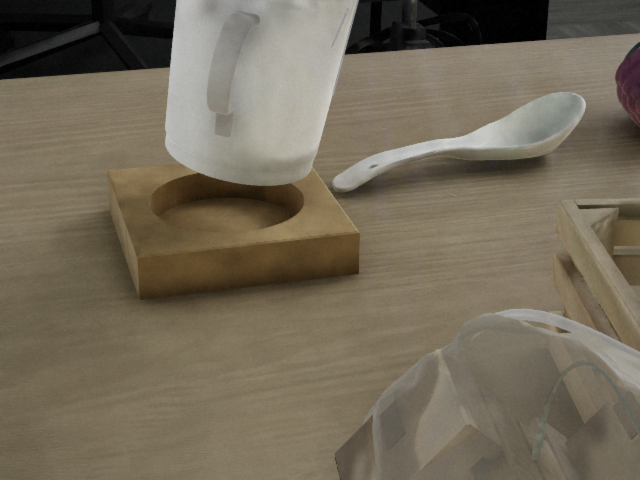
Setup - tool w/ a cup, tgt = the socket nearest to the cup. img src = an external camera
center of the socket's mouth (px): (227, 200)
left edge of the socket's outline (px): (148, 201)
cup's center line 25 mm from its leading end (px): (248, 100)
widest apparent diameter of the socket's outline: 155 px
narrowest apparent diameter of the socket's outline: 61 px
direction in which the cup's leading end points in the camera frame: [-0.19, 0.88, 0.43]
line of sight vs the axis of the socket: 66 degrees
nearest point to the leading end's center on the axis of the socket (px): (226, 159)
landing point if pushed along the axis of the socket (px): (239, 194)
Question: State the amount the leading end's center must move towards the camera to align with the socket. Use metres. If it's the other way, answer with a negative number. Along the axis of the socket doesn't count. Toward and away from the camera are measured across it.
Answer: 0.006
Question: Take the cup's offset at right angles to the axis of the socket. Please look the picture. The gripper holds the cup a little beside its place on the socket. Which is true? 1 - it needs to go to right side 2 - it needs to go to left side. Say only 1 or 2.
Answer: 2
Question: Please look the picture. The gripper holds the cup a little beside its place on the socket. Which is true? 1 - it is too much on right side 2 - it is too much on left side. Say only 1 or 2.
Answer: 1
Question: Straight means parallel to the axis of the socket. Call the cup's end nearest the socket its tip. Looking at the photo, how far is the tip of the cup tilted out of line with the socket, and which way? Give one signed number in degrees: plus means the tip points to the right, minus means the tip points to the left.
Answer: -10°
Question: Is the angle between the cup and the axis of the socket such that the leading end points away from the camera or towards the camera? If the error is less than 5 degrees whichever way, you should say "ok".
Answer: ok
